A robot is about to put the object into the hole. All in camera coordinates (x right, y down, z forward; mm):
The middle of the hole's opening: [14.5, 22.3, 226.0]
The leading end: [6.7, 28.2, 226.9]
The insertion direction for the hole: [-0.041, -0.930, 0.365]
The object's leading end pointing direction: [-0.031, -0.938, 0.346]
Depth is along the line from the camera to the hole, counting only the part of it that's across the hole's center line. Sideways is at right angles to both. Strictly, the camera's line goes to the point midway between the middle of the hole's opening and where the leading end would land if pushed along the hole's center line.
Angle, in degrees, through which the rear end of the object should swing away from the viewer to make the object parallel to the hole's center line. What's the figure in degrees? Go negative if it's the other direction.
-1
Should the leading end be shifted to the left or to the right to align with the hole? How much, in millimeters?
right, 8.2 mm
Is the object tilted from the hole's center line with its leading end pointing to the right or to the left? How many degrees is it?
right, 1 deg
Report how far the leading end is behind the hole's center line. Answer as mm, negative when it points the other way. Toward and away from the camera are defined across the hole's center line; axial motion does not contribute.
2.5
